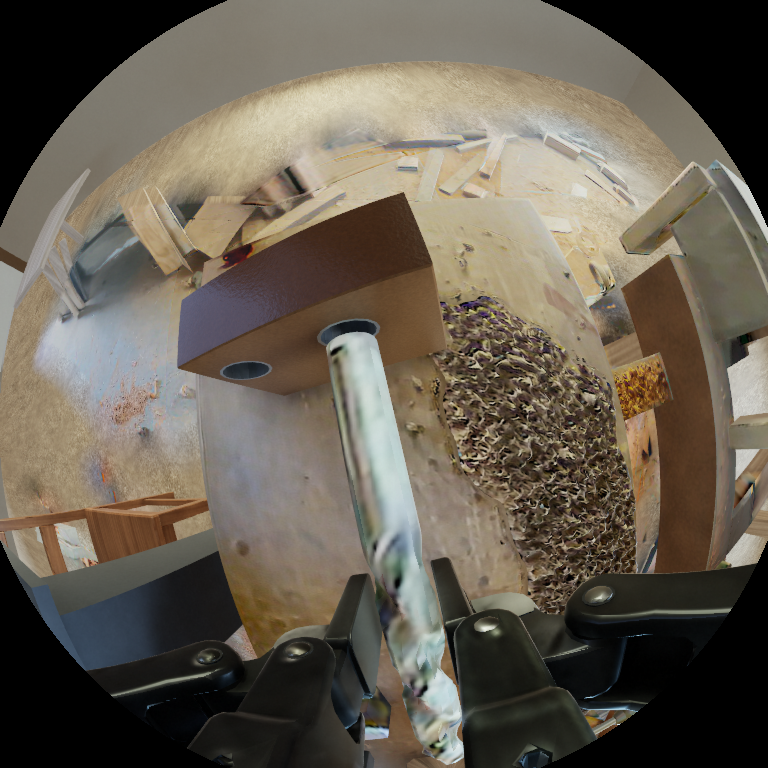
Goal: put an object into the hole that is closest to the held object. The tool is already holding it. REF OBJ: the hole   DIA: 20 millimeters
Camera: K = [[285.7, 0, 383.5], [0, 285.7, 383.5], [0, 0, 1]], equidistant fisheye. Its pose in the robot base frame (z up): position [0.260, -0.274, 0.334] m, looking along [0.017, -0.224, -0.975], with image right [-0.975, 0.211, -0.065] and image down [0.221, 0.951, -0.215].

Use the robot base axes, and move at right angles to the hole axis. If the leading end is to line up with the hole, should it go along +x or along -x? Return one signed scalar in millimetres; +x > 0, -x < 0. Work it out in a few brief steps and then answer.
Move right ≈ -0.2 mm, along [-0.99, 0.00, -0.11]
Move to the far side ≈ 0.3 mm, along [0.11, 0.00, -0.99]
x: -0.2 × -0.99 + 0.3 × 0.11 = 0.2 mm
Final answer: 0.2

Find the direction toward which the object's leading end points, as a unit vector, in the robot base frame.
[0.01, -0.99, -0.15]

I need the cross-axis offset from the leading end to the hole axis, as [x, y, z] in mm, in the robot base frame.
[0.2, 0.0, -0.3]

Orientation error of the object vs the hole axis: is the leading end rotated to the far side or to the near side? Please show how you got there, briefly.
If it were straight, the object would be seen about 68° from end-on
It's seen about 60° from end-on
Its rear end leans 68 - 60 = 8° to the near side, so its leading end points to the far side
Final answer: Far side

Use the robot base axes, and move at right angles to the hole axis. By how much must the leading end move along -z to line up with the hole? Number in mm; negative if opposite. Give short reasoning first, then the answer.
Move right ≈ -0.2 mm, along [-0.99, 0.00, -0.11]
Move to the far side ≈ 0.3 mm, along [0.11, 0.00, -0.99]
z: -0.2 × -0.11 + 0.3 × -0.99 = -0.3 mm
Final answer: 0.3
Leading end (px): (351, 346)
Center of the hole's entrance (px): (348, 334)
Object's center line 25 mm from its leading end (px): (364, 414)
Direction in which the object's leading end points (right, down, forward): [-0.21, -0.91, 0.36]
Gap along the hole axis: 4.9 mm
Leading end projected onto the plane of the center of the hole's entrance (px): (349, 333)
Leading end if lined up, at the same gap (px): (351, 346)
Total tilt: 8 degrees
